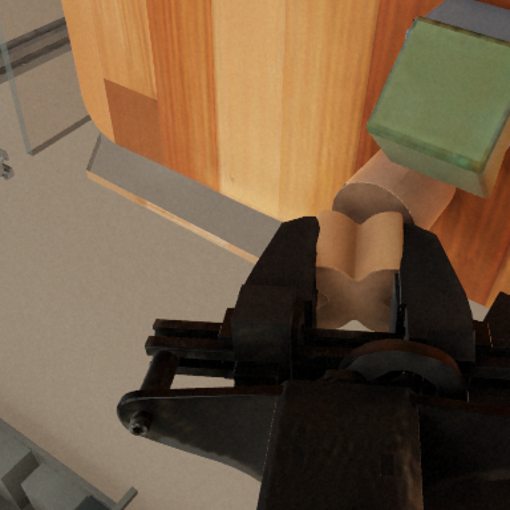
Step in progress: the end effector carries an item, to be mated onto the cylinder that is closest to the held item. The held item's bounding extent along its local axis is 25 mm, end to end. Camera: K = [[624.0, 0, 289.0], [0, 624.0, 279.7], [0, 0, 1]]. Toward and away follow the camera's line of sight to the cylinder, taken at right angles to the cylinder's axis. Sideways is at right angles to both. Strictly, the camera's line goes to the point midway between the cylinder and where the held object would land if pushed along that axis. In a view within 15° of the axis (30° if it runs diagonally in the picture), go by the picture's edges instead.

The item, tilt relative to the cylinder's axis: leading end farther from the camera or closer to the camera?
Farther
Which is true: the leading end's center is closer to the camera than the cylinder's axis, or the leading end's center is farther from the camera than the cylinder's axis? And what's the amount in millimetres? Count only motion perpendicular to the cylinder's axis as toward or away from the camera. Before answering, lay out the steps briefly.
Leading end at (358, 243), cylinder at (372, 223)
Gap along the axis ≈ 7.7 mm
Pushed straight on, it lands at (370, 230)
Its miss has a component of 5.9 px farther from the camera
Scale that way ≈ 2.37 px/mm
Offset = 5.9 / 2.37 = 2.5 mm
Final answer: Farther, 2.5 mm
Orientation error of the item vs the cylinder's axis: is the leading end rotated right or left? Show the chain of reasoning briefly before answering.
Leading end at (358, 243)
20 mm back along its center line: (356, 289)
If it were straight, that would be at (324, 283)
The difference has a component of 27.2 px right
At about 3.62 px/mm, that's 27.2 / 3.62 = 7.5 mm
Its rear end leans asin(7.5 / 20) = 22° that way, so its leading end points left
Final answer: Left
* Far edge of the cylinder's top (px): (351, 248)
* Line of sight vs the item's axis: 38 deg
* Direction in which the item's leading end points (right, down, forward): [0.12, -0.66, 0.74]
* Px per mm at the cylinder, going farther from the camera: 2.4
